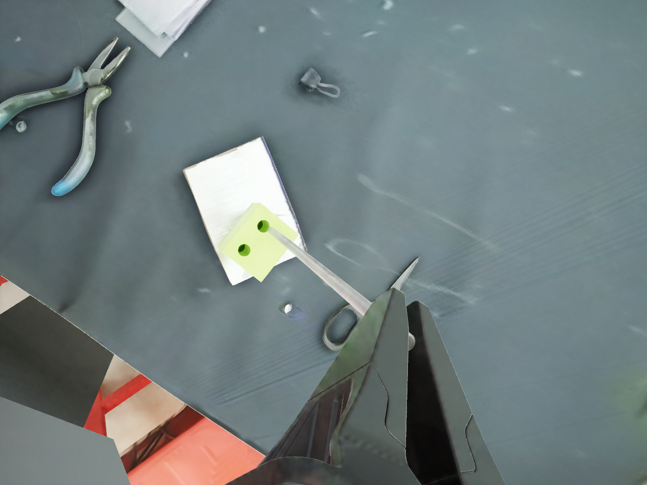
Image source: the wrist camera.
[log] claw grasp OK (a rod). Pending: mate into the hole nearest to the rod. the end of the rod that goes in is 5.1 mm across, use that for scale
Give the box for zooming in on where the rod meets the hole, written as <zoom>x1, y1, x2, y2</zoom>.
<zoom>220, 180, 320, 280</zoom>
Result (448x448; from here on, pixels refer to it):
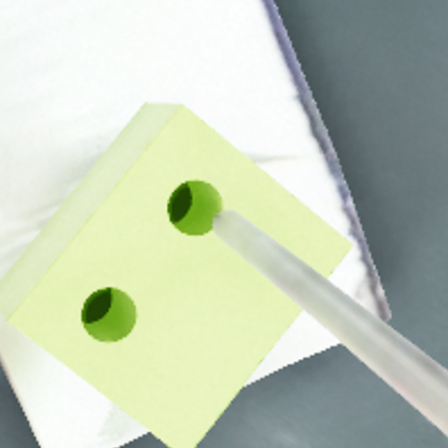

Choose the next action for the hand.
Swing the rod's back end 4° toward the top of the picture, pivoting on its leading end. Shift the rod 3 mm to the left and 2 mm toward the top of the picture. Then guide it straight in.

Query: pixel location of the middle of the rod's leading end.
(227, 224)

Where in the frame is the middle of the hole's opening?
(195, 207)

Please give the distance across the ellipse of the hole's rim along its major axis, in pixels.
57 px

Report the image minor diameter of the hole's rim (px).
55 px

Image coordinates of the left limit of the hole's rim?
(166, 208)

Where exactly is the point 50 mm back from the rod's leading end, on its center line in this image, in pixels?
(284, 272)

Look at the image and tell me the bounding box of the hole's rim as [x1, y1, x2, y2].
[167, 179, 223, 236]

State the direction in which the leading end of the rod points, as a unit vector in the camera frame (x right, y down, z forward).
[-0.26, -0.15, 0.95]

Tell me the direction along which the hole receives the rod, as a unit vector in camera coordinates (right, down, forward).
[-0.28, -0.08, 0.96]

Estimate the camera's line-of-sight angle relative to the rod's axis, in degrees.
12°

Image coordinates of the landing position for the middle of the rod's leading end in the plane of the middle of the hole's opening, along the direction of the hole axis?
(215, 220)
